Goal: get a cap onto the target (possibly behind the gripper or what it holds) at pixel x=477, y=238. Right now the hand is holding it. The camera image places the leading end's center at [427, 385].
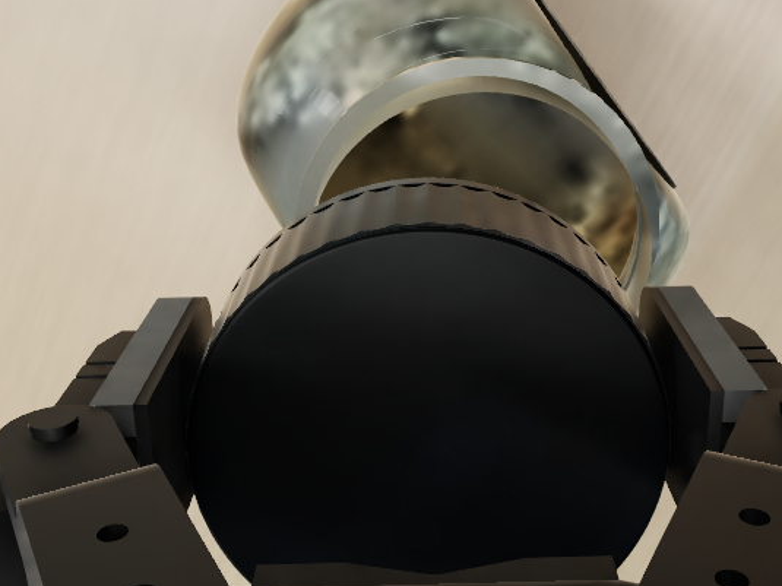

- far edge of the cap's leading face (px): [449, 566]
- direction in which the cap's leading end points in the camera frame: [-0.02, -0.32, 0.95]

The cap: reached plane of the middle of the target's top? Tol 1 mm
no
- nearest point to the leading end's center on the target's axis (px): [491, 317]
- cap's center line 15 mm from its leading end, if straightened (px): [430, 442]
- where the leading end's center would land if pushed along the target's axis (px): [424, 297]

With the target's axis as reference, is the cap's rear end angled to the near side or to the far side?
near side

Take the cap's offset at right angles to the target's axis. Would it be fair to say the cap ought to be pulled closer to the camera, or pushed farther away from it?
pulled

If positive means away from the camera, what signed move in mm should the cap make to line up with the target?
-10 mm

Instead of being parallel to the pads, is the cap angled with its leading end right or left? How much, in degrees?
0 deg
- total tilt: 4 deg
